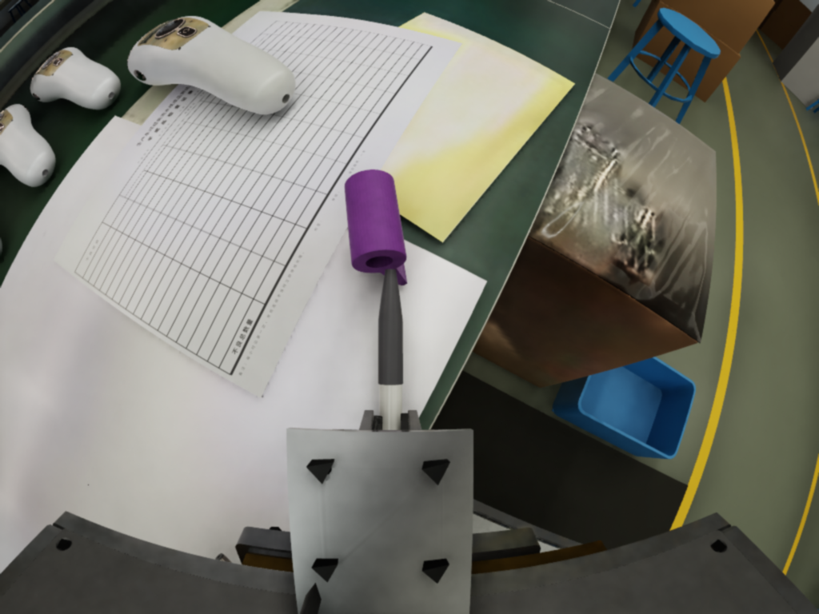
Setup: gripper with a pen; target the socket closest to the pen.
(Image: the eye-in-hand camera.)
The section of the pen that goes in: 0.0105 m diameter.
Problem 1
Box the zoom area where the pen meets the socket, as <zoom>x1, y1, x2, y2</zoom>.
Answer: <zoom>330, 230, 470, 370</zoom>
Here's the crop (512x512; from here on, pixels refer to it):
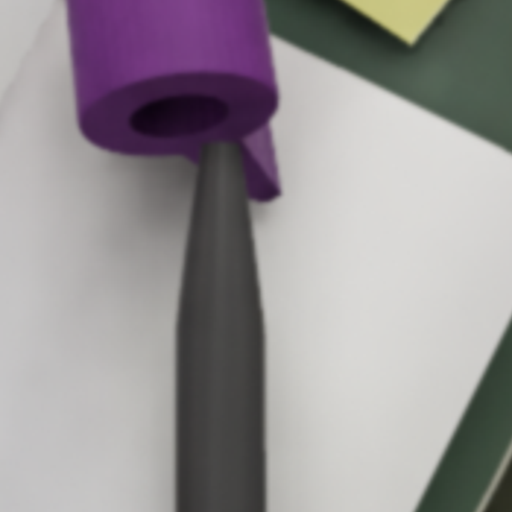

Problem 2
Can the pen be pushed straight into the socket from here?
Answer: No. Tilt the pen's tail end 8° right and 12° to the near side, pivoting on its leading end. Move the pen 4.4 mm left and 2.2 mm to the near side. Then push it straight in.

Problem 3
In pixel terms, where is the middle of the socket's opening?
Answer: (179, 116)

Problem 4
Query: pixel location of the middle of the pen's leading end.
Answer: (220, 142)

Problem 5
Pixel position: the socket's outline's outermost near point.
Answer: (175, 95)

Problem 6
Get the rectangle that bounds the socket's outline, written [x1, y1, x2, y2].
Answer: [129, 94, 229, 137]

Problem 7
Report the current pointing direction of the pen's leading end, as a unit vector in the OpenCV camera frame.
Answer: [0.00, -1.00, 0.08]

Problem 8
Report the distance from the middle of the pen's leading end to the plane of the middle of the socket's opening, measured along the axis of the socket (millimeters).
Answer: 3.1 mm

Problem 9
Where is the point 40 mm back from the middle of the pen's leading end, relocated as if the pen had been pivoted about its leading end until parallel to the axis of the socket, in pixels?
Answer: (270, 477)

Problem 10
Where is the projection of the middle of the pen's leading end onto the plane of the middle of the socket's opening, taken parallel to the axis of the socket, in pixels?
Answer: (217, 118)

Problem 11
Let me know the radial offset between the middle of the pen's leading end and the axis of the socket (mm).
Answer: 4.9 mm
